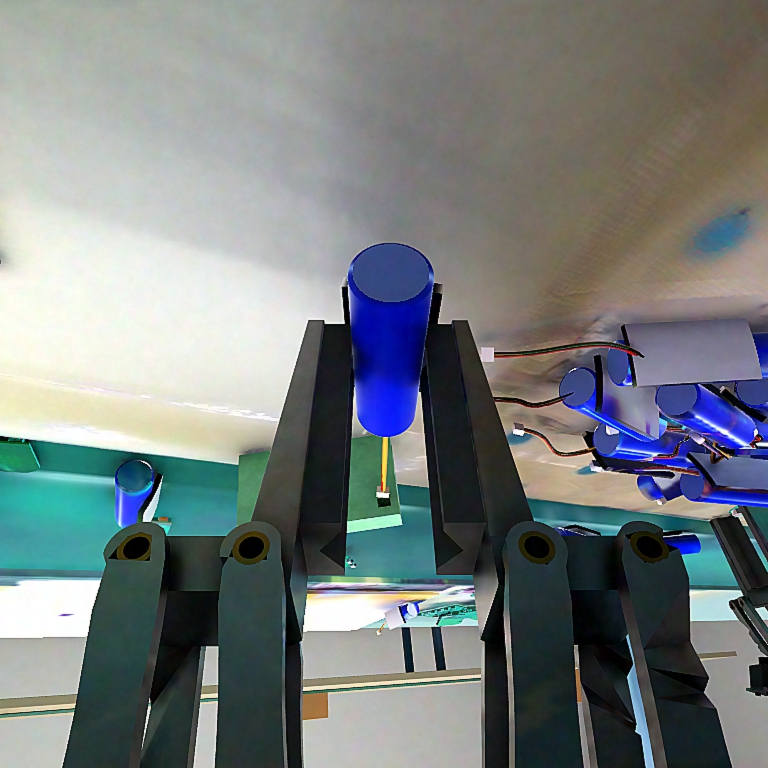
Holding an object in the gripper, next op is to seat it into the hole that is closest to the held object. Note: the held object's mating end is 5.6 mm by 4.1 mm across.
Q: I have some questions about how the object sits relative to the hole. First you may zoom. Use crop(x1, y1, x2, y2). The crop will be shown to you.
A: crop(330, 460, 430, 560)
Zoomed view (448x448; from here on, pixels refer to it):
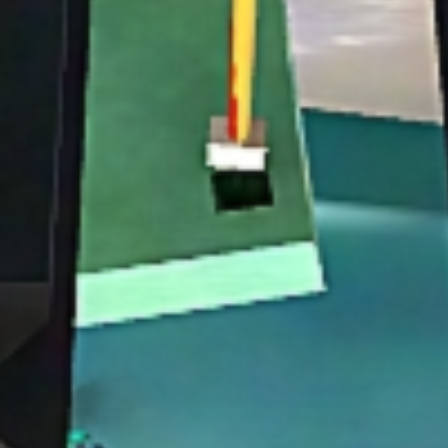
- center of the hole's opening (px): x=241, y=187
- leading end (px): x=237, y=151
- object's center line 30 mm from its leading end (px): x=240, y=43
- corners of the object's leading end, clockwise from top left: x=210, y=133, x=265, y=136, x=263, y=169, x=208, y=166
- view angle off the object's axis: 19 degrees
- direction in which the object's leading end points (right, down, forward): [-0.01, 0.51, 0.86]
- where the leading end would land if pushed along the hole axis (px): x=255, y=214
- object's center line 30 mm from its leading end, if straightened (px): x=204, y=39
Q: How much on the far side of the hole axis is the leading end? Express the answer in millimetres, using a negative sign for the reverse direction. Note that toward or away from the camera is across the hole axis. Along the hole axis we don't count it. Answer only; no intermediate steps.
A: -3.4
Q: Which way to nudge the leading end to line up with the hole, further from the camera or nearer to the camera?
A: further
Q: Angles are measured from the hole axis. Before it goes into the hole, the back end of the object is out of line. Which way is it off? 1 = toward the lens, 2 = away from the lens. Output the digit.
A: 1
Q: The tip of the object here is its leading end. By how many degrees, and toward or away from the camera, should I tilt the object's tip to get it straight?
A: 3 degrees, toward the camera.
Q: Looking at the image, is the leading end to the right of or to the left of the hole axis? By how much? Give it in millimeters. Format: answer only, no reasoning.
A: right, 0.6 mm
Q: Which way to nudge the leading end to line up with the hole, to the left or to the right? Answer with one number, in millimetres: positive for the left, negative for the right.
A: 0.6
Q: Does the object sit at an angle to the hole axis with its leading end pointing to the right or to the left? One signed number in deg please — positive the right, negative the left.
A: -6
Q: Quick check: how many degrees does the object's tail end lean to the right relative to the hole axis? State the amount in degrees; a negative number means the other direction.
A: 6
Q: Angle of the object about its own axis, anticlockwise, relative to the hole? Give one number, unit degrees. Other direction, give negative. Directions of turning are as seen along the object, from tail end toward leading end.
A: -10
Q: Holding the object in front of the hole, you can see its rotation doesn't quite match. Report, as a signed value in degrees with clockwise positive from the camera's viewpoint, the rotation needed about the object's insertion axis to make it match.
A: -10 degrees
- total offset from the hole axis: 3.4 mm
